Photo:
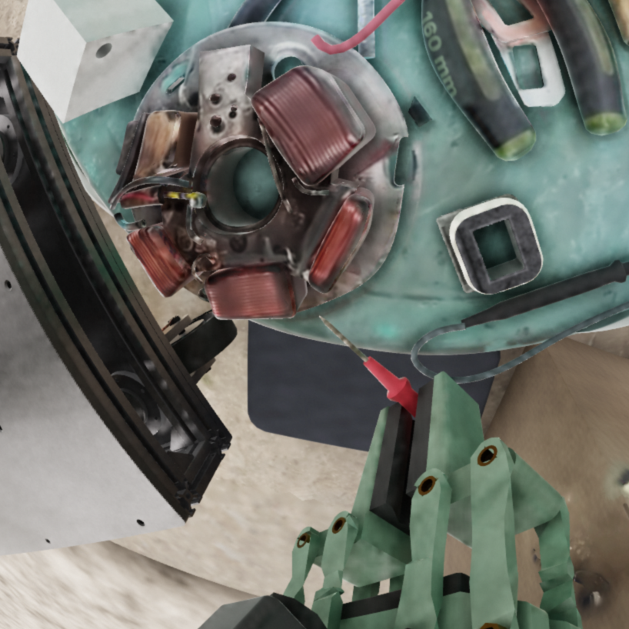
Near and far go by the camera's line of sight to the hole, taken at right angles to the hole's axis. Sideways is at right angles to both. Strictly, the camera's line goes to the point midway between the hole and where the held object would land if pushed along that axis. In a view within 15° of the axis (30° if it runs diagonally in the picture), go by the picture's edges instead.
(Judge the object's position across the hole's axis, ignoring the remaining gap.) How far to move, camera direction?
6.8 mm toward the camera.
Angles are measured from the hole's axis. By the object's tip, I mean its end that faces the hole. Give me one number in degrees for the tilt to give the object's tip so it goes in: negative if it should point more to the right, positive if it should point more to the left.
-5°
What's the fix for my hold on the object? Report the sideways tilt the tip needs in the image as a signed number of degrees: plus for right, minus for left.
5°
